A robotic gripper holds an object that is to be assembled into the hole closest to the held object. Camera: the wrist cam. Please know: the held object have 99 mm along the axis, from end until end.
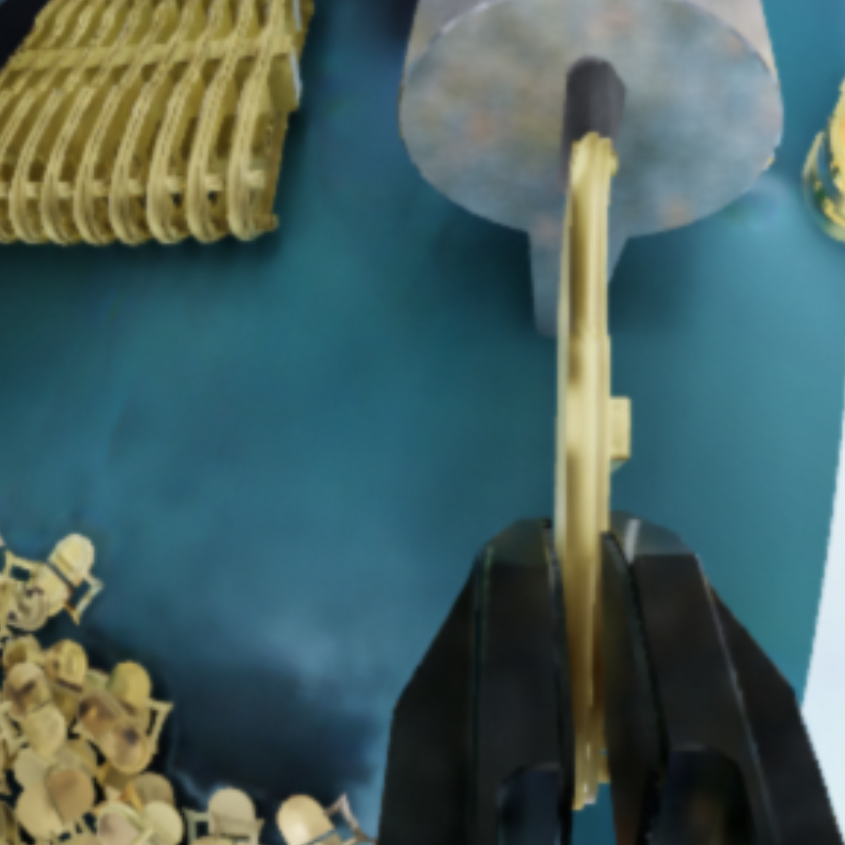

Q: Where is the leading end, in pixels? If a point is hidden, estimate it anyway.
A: x=589, y=151

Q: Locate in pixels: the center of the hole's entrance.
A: x=589, y=134

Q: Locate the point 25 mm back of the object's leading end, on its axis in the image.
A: x=589, y=297

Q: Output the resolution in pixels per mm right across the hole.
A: 6.3

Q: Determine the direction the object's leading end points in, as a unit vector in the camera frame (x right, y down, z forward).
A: [0.02, -1.00, 0.00]

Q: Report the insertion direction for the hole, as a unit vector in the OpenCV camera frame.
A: [0.04, -0.98, 0.21]

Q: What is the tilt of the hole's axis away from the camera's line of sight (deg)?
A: 47

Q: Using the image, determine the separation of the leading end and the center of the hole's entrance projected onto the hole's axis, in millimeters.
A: 4

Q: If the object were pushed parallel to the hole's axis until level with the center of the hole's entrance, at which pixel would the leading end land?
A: x=589, y=133

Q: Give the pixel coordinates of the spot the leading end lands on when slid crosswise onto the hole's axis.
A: x=589, y=152

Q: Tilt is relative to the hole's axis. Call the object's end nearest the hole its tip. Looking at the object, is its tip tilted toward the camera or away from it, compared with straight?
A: toward

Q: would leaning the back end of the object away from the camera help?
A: no

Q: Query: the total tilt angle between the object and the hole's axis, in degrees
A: 12
